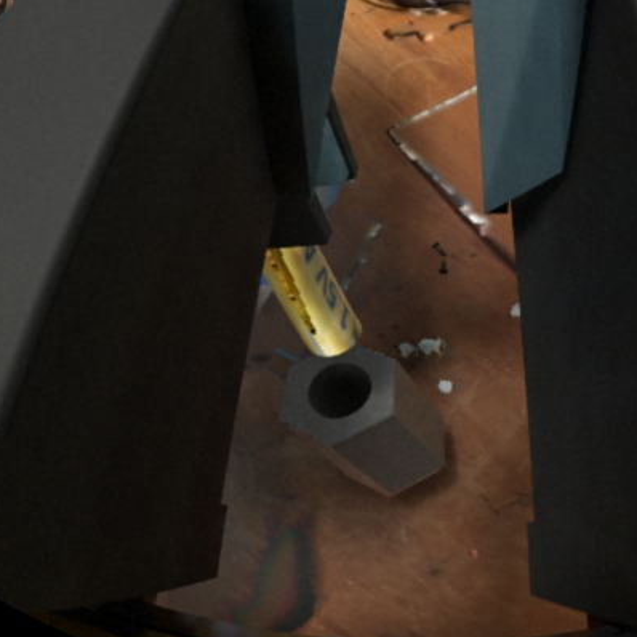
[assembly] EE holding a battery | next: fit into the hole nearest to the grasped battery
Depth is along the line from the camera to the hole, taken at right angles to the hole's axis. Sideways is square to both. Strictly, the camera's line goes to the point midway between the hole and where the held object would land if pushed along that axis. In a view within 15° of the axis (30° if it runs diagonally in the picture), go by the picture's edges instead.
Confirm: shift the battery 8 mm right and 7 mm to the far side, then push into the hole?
No. That move goes the wrong way. Swing the battery's rear end 6° left and 9° to the near side, pivoting on its leading end. Shift the battery 8 mm left and 7 mm to the far side. Then slide it straight in.

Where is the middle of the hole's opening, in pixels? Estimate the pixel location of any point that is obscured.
(337, 390)

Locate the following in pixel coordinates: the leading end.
(333, 337)

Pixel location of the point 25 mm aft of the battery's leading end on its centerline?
(290, 262)

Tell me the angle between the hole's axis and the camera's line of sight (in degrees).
36°

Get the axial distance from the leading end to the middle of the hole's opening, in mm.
28 mm

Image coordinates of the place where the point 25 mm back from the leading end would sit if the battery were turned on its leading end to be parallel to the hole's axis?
(286, 276)
